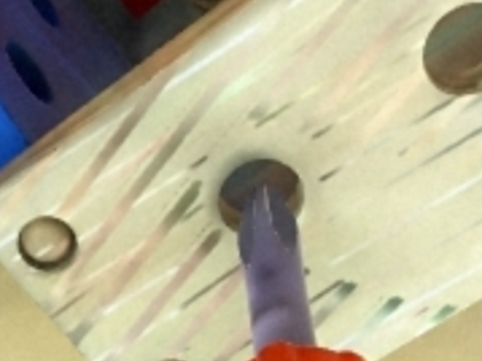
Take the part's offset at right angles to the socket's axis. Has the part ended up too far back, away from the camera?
No
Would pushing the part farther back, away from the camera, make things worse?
No
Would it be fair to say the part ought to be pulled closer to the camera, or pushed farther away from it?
pushed
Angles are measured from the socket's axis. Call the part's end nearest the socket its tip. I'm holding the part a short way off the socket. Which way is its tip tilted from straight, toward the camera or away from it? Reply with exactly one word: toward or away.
toward
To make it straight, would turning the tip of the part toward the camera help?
No
